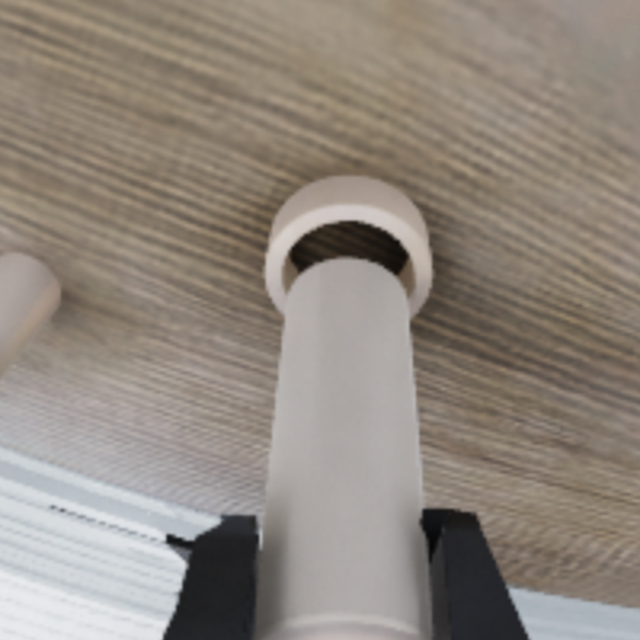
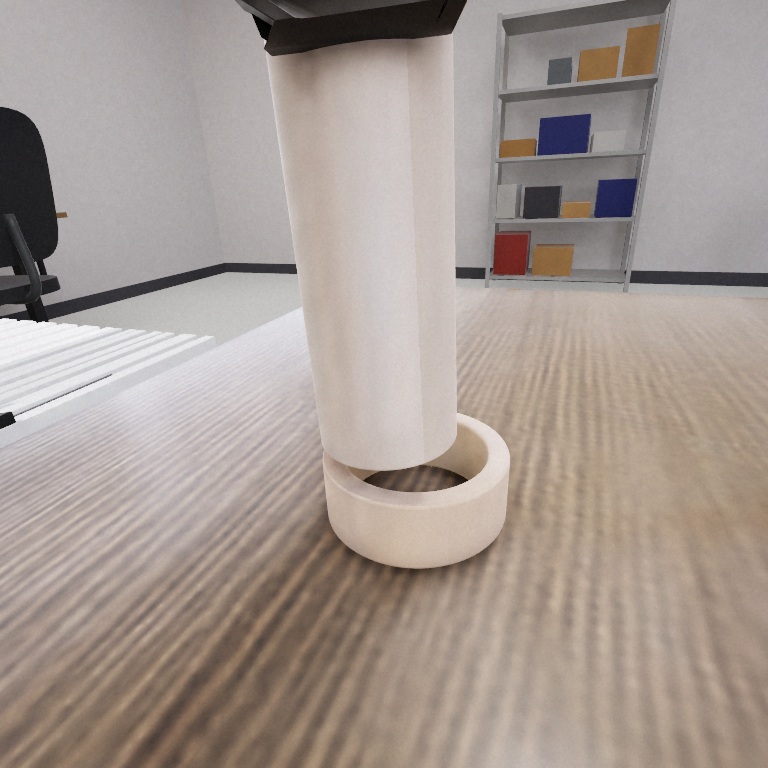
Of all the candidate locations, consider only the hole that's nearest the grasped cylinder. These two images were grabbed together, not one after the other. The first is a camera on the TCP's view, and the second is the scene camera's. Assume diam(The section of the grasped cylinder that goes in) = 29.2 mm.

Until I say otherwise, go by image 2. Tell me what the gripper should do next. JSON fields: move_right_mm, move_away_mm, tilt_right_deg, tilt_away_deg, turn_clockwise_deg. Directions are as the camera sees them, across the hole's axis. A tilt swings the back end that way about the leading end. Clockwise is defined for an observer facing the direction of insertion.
{"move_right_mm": 5.6, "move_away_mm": 0.1, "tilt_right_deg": 2, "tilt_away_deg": 0, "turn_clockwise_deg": 0}
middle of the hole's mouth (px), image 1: (348, 278)
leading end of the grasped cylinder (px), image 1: (347, 306)
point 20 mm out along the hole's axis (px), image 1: (347, 330)
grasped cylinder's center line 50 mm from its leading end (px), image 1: (344, 471)
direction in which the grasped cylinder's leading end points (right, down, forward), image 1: [0.00, -0.62, 0.79]
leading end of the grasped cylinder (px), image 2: (389, 433)
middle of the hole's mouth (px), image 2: (414, 447)
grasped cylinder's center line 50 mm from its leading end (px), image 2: (368, 182)
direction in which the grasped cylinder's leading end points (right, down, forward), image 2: [0.07, 0.92, 0.40]
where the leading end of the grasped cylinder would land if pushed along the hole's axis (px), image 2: (389, 448)
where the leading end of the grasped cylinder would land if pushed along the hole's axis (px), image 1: (347, 296)

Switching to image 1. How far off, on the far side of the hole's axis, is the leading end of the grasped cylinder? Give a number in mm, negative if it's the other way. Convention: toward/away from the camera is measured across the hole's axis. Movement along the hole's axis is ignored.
5.6

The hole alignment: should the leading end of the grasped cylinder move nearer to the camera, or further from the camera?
nearer
